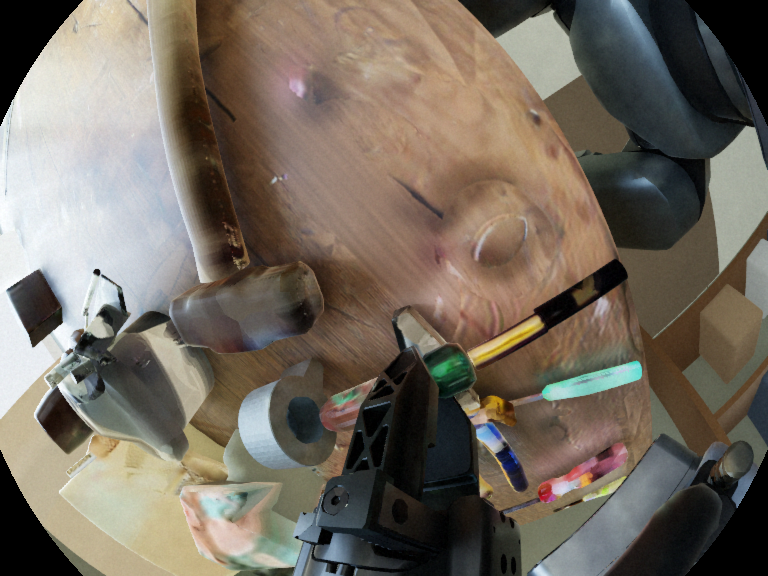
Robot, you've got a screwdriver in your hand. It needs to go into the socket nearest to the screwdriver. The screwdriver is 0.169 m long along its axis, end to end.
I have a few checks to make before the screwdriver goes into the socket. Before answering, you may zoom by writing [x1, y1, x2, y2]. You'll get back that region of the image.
[260, 350, 380, 470]
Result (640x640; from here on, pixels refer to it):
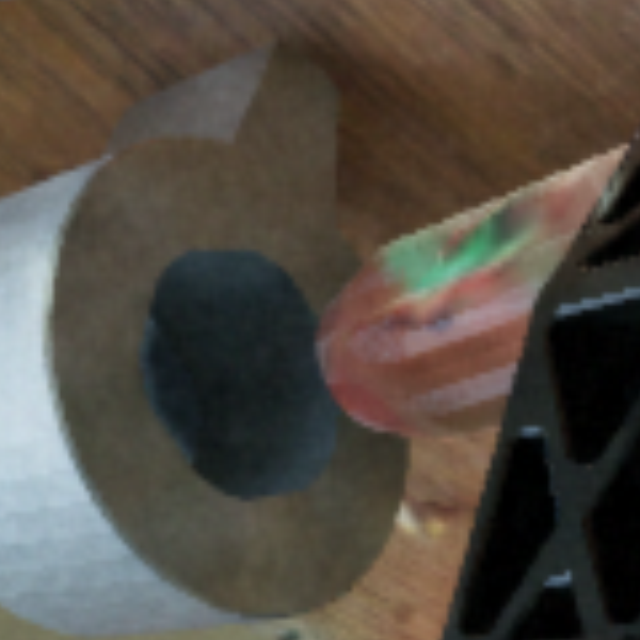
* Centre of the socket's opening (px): x=247, y=371
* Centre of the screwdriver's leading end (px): x=363, y=365
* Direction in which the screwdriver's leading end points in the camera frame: [-0.83, 0.48, 0.27]
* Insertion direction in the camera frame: [-0.84, 0.44, 0.32]
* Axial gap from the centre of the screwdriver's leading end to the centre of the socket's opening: 4.2 mm
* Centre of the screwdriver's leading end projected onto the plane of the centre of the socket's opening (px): x=334, y=373
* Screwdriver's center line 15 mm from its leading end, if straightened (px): x=474, y=333
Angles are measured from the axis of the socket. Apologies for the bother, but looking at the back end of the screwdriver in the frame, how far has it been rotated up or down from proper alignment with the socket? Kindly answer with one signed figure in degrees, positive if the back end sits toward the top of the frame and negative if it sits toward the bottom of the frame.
+3°
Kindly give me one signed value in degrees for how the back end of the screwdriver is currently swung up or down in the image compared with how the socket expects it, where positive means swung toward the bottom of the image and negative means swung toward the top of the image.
-3°
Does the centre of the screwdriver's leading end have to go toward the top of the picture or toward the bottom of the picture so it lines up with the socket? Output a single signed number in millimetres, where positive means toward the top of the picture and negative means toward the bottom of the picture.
2.5
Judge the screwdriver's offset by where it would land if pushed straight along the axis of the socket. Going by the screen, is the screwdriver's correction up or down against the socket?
The correction is up on the screen.
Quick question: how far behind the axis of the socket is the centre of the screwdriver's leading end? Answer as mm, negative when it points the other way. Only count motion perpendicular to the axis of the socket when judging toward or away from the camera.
13.0
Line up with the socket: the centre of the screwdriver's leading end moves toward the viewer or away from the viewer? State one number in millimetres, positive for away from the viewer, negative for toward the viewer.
-13.0
